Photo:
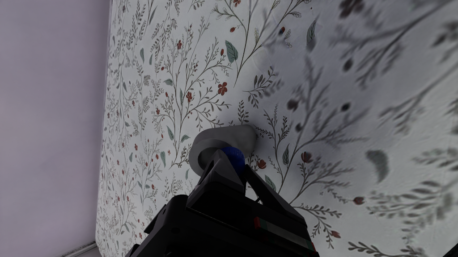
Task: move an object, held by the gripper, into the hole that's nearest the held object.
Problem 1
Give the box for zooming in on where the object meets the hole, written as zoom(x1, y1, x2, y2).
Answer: zoom(170, 110, 290, 230)
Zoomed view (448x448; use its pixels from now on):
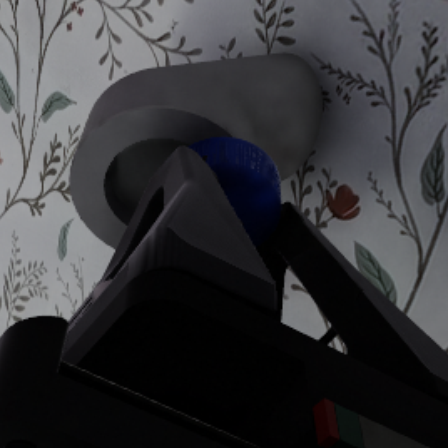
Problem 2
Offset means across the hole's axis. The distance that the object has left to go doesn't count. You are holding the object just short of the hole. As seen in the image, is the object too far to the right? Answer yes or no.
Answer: Yes
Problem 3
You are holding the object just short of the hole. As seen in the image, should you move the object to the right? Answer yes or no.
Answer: No
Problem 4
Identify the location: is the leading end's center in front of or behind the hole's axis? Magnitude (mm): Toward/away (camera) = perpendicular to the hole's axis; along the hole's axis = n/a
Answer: 4.7 mm in front
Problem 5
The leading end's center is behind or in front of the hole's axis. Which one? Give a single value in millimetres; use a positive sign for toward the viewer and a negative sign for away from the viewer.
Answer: 4.7
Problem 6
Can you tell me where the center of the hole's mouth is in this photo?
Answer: (163, 189)
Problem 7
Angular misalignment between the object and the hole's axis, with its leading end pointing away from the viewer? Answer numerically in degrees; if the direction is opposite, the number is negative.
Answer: -4
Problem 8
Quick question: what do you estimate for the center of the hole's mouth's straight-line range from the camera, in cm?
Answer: 19.5 cm
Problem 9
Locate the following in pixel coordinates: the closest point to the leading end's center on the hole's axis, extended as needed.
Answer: (162, 193)
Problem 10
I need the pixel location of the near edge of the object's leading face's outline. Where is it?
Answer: (228, 136)
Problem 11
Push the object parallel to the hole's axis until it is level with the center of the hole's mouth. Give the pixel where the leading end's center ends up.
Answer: (223, 179)
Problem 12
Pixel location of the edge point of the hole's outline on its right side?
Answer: (222, 194)
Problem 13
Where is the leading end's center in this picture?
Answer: (222, 183)
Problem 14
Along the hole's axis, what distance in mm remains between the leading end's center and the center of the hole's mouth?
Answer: 1.8 mm
